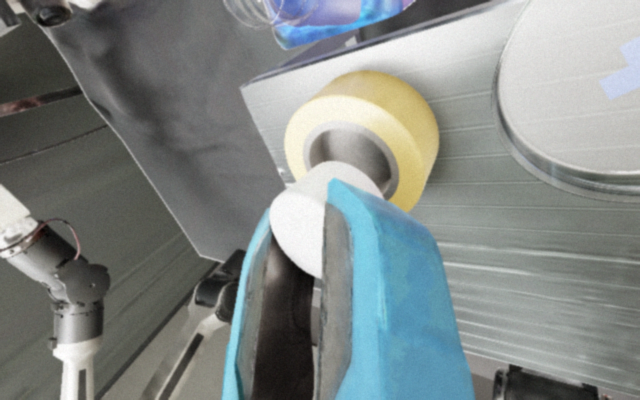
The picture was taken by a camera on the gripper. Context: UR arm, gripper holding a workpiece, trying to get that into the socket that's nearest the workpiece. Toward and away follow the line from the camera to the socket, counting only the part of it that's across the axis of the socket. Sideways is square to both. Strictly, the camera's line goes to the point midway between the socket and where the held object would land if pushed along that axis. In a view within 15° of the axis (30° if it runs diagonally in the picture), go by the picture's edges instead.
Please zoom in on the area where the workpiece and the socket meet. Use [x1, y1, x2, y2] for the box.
[260, 120, 490, 350]
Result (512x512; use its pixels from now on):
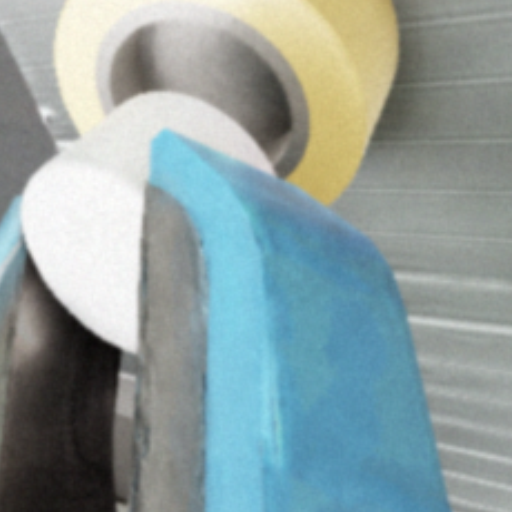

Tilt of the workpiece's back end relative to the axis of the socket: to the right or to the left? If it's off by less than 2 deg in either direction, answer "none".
Left

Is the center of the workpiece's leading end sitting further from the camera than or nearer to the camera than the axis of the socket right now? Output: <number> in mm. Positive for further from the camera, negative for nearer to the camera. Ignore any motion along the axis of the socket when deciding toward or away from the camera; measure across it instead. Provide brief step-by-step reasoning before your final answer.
Leading end at (187, 190), socket at (195, 107)
Gap along the axis ≈ 26.1 mm
Pushed straight in, it lands at (236, 113)
Its miss has a component of 18.2 px nearer to the camera
Scale that way ≈ 3.52 px/mm
Offset = 18.2 / 3.52 = 5.2 mm
=> -5.2

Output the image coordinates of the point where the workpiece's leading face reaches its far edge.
(147, 244)

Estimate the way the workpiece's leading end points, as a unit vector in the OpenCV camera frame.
[0.58, -0.48, 0.66]
